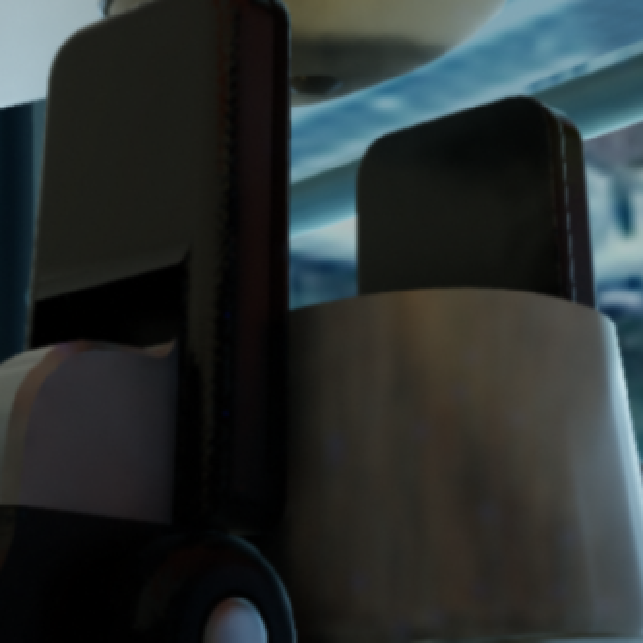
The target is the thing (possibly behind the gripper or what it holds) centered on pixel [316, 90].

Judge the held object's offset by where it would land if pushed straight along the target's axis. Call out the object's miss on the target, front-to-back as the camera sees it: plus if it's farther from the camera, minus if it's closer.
-3.7 mm
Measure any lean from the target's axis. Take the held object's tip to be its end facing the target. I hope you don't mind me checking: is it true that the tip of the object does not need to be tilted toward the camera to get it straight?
No
